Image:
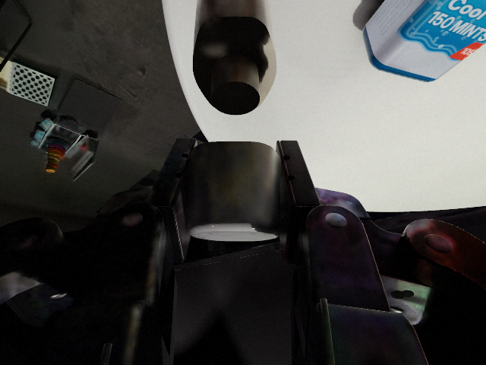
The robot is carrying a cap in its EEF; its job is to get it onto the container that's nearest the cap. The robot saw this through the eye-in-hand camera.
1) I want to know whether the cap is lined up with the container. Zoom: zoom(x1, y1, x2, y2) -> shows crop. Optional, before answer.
zoom(130, 40, 410, 320)
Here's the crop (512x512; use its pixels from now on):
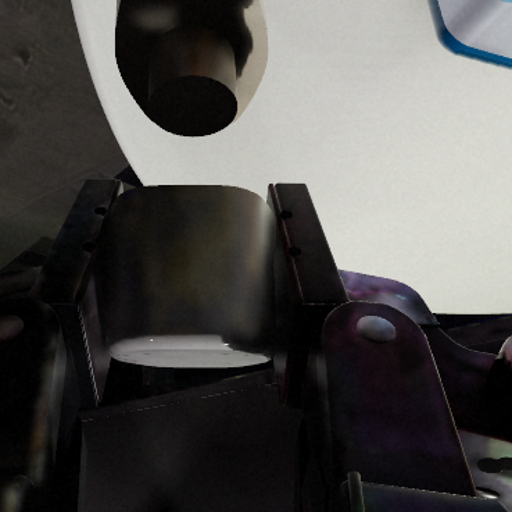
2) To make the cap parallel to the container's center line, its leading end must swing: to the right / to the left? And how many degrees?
1 degree left
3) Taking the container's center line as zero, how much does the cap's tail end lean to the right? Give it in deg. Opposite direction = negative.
-1
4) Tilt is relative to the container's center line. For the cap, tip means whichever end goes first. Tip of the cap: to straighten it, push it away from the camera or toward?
Away
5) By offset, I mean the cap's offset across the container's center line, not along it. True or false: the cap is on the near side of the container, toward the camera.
False
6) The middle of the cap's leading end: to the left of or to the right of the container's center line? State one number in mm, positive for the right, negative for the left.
-0.3
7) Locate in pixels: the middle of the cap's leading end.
(193, 235)
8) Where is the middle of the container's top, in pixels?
(193, 109)
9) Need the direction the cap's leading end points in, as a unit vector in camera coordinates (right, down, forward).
[0.00, -0.96, 0.28]
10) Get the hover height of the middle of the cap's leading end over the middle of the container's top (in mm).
25.7
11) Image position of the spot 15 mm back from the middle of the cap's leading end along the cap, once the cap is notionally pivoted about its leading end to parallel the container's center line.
(194, 311)
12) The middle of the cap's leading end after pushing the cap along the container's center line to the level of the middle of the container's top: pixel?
(192, 125)
